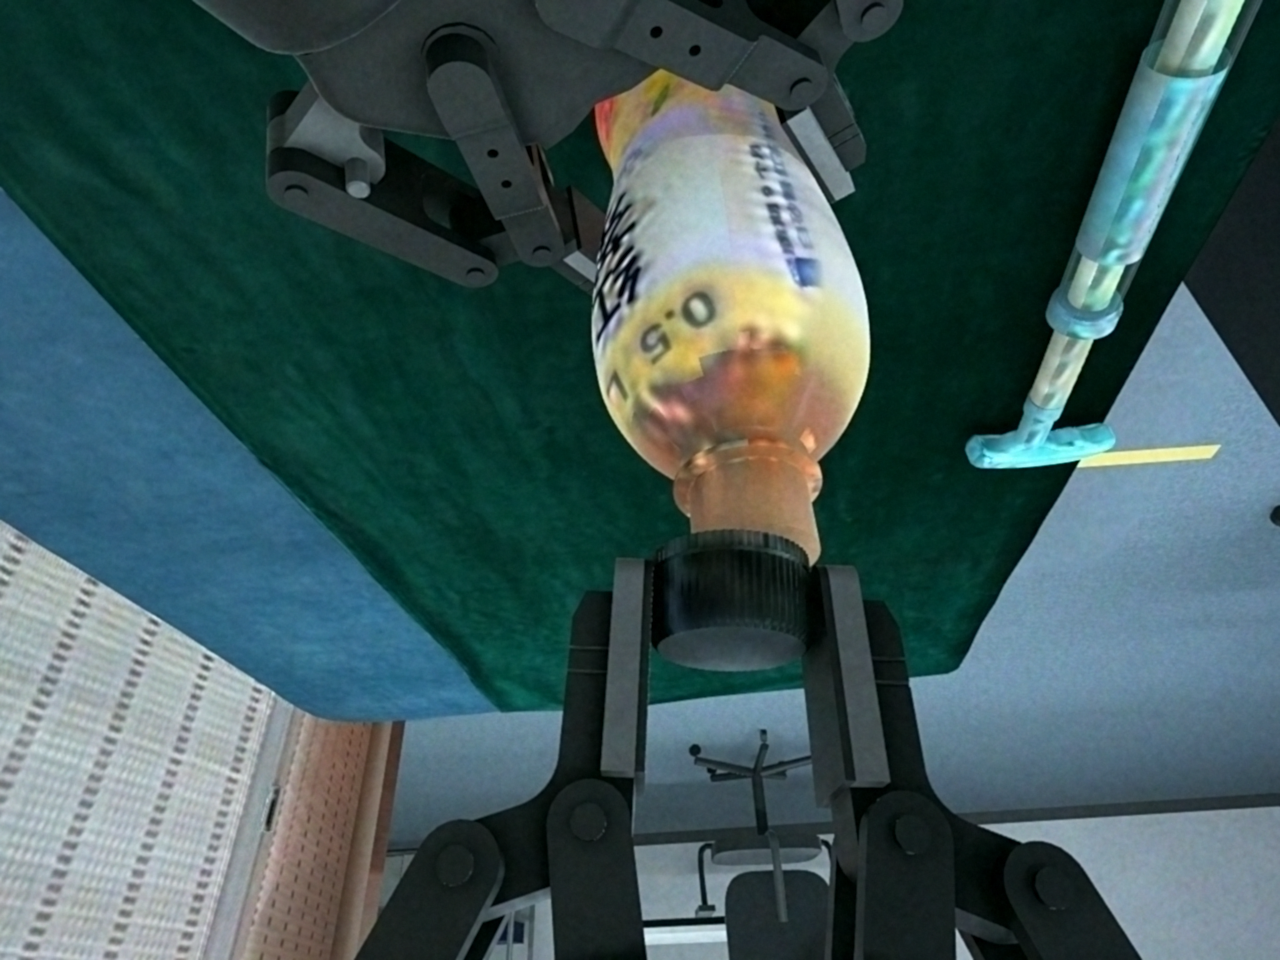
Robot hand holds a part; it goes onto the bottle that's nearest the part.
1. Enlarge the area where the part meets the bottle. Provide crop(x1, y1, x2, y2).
crop(540, 430, 890, 780)
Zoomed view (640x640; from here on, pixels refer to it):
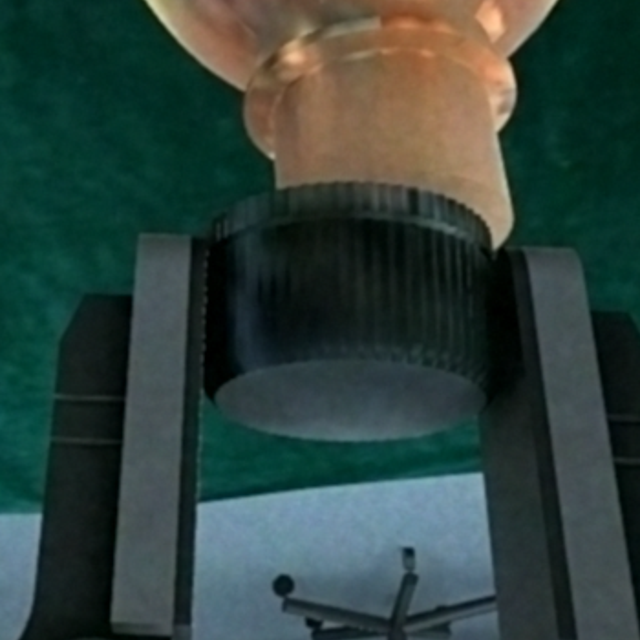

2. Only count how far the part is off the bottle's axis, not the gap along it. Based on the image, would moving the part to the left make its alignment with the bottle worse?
Yes

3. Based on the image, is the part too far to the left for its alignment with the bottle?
Yes

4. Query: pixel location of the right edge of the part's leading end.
(492, 238)

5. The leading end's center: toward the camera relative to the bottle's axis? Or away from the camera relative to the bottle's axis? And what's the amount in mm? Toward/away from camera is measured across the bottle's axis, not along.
Toward, 4 mm

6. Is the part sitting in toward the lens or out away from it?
in

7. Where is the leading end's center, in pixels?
(345, 243)

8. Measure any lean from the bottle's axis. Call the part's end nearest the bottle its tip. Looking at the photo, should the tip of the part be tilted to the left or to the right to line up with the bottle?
To the left.

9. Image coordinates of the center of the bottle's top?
(396, 232)

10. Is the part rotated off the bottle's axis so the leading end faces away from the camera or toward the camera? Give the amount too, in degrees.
Toward, 4°

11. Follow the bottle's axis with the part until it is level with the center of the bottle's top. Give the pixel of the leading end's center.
(342, 222)

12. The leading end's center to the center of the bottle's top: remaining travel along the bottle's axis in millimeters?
3 mm
